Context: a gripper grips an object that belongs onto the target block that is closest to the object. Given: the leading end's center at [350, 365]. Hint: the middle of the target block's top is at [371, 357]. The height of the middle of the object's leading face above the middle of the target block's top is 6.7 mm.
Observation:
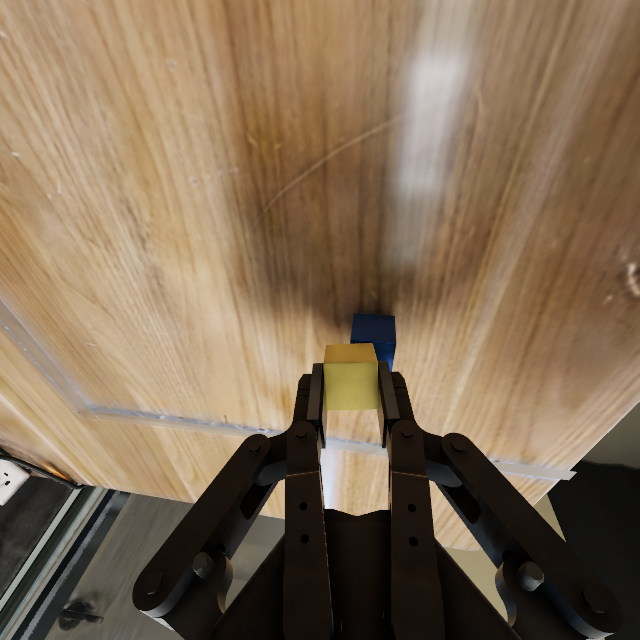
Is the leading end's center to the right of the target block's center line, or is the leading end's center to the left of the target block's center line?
left

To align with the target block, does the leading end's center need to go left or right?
right

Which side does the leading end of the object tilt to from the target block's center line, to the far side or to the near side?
far side

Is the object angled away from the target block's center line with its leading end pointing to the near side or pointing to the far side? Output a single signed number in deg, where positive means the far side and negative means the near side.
22.7

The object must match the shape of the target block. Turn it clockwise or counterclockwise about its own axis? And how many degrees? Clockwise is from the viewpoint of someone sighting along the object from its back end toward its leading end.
clockwise, 4.6 degrees

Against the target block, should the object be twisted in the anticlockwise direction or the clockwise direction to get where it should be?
clockwise

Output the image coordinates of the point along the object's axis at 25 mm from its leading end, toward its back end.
[351, 386]

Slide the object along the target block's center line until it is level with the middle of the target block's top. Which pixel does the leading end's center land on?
[350, 356]

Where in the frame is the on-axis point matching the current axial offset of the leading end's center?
[371, 366]
